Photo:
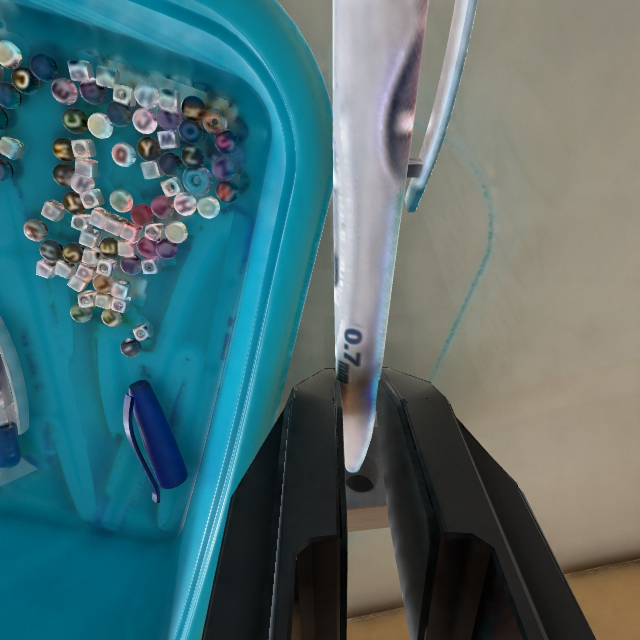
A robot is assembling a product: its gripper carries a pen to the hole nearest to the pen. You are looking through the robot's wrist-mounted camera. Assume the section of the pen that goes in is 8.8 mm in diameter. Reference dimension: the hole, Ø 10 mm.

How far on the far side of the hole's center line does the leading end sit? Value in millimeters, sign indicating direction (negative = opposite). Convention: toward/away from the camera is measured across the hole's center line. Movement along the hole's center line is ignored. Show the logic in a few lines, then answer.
Leading end at (352, 467), hole at (360, 473)
Gap along the axis ≈ 3.9 mm
Pushed straight in, it lands at (352, 472)
Its miss has a component of 0.2 px to the far side
Scale that way ≈ 3.67 px/mm
Offset = 0.2 / 3.67 = 0.1 mm
Final answer: 0.1
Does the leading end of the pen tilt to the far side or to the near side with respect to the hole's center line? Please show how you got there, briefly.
Leading end at (352, 467)
50 mm back along its center line: (361, 334)
If it were straight, that would be at (358, 385)
The difference has a component of 54.4 px to the far side
At about 4.67 px/mm, that's 54.4 / 4.67 = 11.6 mm
Its tail end leans asin(11.6 / 50) = 13° that way, so its leading end points to the near side
Final answer: near side
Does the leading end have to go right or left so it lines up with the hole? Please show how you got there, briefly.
Leading end at (352, 467), hole at (360, 473)
Gap along the axis ≈ 3.9 mm
Pushed straight in, it lands at (352, 472)
Its miss has a component of 8.5 px left
Scale that way ≈ 3.66 px/mm
Offset = 8.5 / 3.66 = 2.3 mm
Final answer: right
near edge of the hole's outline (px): (359, 492)
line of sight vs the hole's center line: 16°
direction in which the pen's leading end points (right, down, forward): [0.01, 0.74, 0.68]
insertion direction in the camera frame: [0.04, 0.56, 0.83]
